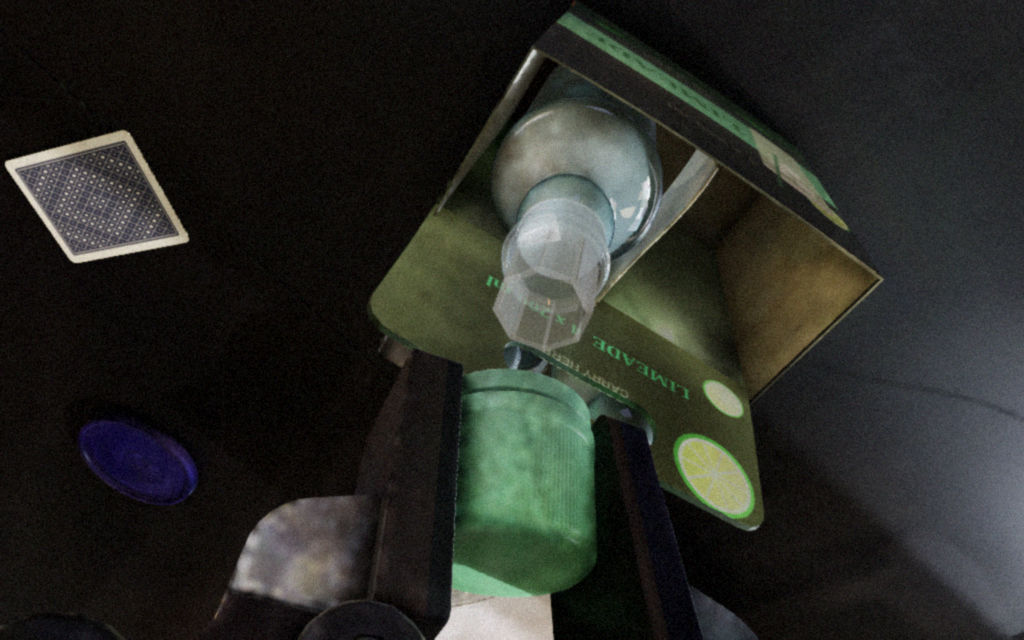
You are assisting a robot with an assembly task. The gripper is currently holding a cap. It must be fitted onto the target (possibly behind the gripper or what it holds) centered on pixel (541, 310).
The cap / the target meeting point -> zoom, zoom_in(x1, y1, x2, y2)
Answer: zoom_in(320, 190, 750, 620)
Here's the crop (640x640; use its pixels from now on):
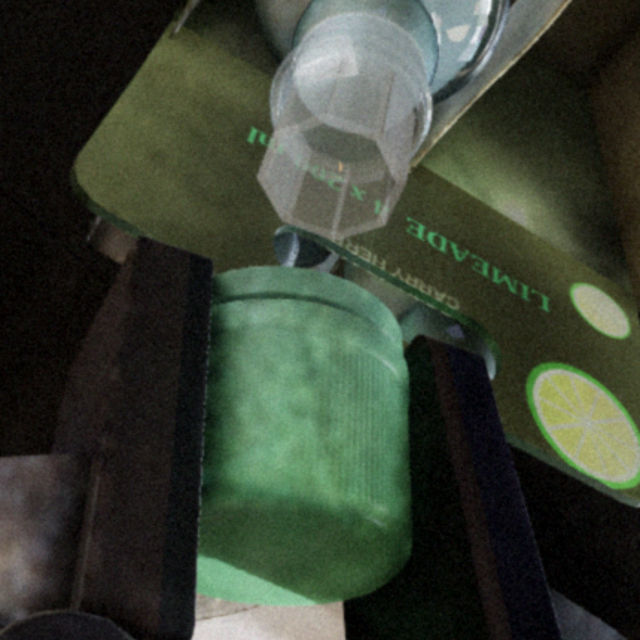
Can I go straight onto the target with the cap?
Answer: No. Swing the cap's back end 10° left and 10° toward the camera, pivoting on its leading end. Move the cap 2 mm away from the camera. Then guide it straight on.
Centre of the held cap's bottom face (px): (282, 341)
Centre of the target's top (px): (329, 179)
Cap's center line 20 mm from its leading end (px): (269, 528)
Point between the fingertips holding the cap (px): (275, 357)
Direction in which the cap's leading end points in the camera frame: [0.05, -0.72, 0.70]
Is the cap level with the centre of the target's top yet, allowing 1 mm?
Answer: No
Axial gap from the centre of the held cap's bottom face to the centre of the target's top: 35 mm
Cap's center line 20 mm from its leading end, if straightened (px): (238, 499)
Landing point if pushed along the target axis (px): (329, 167)
